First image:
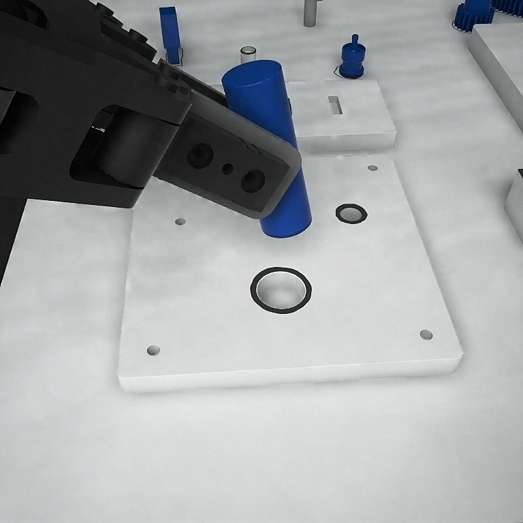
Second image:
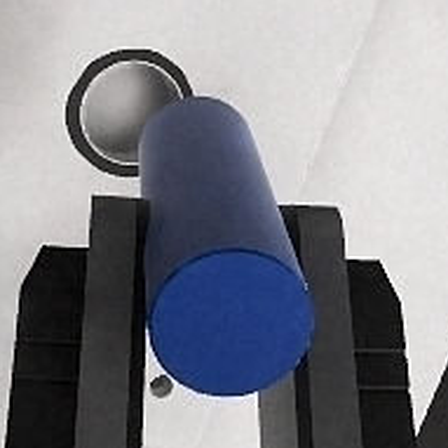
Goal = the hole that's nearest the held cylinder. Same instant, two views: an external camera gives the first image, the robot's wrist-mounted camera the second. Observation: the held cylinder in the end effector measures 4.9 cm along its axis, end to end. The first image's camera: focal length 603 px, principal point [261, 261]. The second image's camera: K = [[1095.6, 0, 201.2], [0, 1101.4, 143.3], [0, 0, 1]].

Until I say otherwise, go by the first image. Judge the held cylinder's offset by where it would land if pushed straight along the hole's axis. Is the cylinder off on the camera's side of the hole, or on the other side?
the camera's side
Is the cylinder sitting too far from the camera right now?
No
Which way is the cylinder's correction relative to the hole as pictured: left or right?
Left
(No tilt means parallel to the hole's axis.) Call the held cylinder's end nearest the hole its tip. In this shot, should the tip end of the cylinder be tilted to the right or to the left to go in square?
It should be tilted to the left.
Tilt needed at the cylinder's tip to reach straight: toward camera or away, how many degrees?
Away, 6°
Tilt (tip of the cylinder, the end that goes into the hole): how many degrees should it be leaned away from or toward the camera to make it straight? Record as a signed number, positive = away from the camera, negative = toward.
6°
